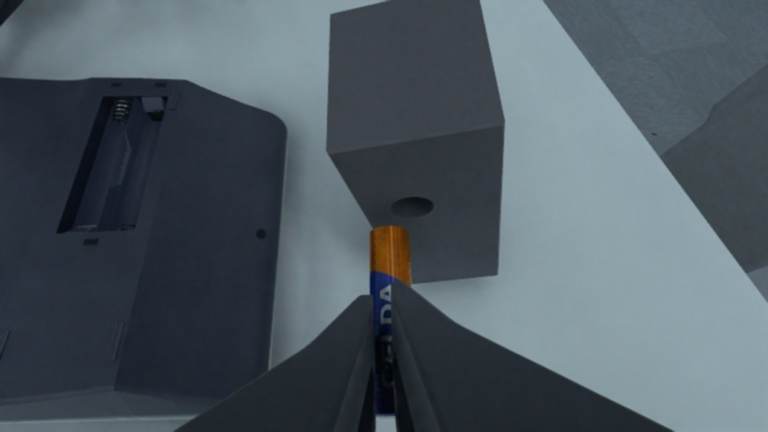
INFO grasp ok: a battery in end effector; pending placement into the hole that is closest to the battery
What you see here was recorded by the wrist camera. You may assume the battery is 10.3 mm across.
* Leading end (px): [388, 229]
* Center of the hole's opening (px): [411, 207]
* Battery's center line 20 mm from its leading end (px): [391, 305]
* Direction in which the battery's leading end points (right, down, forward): [-0.02, -0.89, 0.45]
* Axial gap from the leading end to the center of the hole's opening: 5.1 mm
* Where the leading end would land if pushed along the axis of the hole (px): [388, 211]
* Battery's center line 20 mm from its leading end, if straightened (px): [392, 305]
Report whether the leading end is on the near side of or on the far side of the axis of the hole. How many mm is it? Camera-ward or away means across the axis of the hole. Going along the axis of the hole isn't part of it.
1.6 mm to the far side
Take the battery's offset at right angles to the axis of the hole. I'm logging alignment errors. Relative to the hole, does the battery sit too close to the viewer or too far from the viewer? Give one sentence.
It sits too far from the viewer.
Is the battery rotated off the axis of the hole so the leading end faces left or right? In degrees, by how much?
1° right
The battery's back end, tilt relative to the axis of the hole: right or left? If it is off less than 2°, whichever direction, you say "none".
none
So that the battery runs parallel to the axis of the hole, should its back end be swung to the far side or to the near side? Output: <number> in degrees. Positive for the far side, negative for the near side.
0
